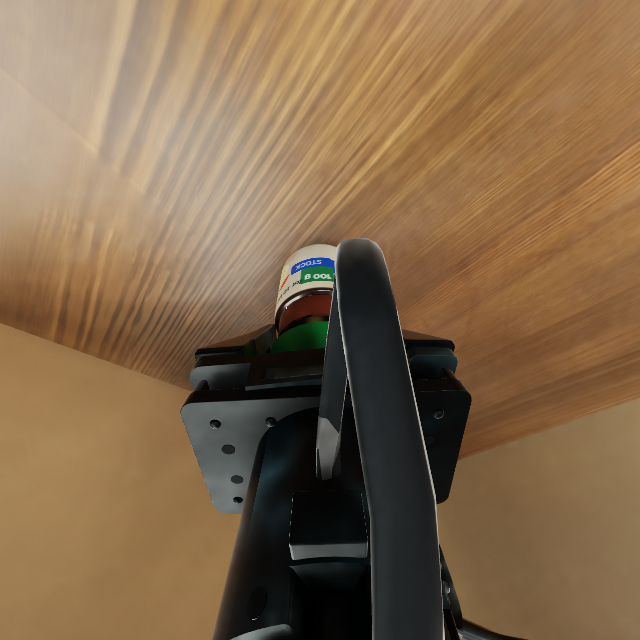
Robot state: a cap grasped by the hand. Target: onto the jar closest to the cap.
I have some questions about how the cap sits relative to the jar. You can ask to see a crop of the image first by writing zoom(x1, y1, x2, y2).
zoom(240, 260, 420, 440)
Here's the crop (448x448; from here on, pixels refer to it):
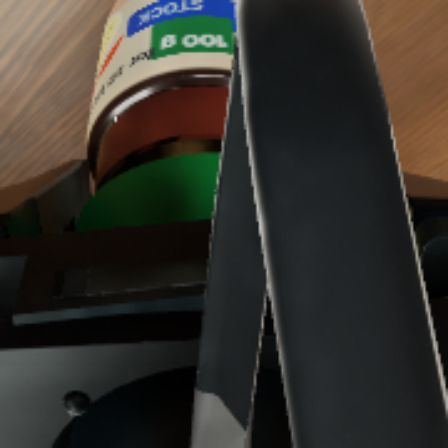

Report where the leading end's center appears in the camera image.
[207, 242]

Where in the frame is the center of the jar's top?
[203, 215]

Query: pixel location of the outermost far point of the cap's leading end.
[209, 310]

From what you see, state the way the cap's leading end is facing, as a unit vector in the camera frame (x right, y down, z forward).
[-0.02, -0.72, 0.69]

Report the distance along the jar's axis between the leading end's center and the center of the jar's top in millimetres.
10 mm

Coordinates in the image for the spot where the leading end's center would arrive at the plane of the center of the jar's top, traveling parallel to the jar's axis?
[206, 214]

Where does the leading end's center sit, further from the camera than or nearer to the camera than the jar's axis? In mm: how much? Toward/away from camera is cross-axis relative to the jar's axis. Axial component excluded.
Nearer, 1 mm

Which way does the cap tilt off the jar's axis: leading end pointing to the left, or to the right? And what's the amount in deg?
Left, 0.2 degrees

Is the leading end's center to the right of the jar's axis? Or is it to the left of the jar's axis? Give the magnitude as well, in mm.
Right, 1 mm

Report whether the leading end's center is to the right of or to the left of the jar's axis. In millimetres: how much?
Right, 1 mm

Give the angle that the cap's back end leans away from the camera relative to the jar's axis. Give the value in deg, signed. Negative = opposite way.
3.0
